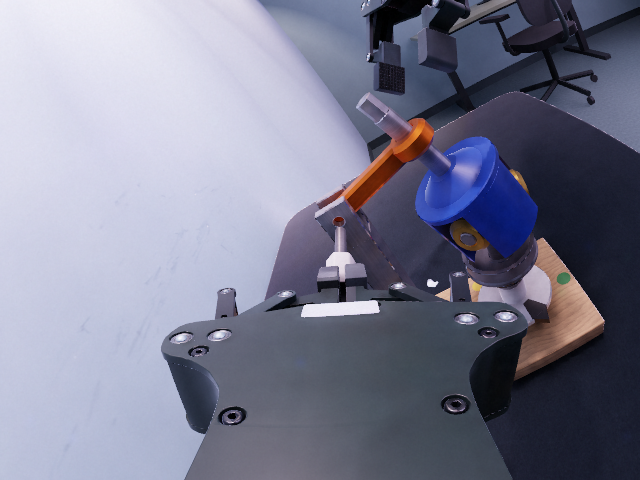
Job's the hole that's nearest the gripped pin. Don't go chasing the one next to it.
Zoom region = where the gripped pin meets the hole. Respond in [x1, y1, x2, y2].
[280, 170, 380, 270]
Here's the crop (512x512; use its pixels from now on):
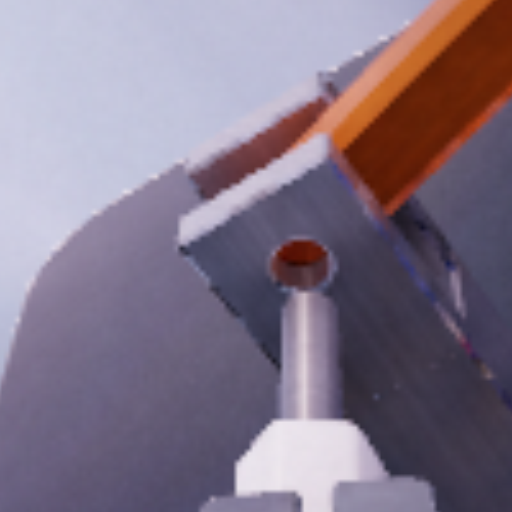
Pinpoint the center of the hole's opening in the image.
(301, 266)
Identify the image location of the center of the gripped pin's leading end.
(310, 310)
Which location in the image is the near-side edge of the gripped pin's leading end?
(309, 287)
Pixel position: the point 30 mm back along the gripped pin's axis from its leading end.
(311, 483)
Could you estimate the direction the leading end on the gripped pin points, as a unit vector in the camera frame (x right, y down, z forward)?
[0.05, -0.56, 0.83]
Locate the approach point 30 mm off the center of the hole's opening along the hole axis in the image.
(302, 430)
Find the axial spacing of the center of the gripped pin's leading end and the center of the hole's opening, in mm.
5.1 mm
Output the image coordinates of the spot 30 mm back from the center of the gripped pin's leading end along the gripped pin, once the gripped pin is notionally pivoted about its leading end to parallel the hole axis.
(311, 484)
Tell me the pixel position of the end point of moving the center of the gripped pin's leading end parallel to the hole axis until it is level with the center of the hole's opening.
(309, 285)
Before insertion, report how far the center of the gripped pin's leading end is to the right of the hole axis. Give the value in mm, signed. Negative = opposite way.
0.9
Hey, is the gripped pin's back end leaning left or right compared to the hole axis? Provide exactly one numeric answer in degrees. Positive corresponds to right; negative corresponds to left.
0
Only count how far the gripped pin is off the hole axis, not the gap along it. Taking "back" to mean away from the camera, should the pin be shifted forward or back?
forward
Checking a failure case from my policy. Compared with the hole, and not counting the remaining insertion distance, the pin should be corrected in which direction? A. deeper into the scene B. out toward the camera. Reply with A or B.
B
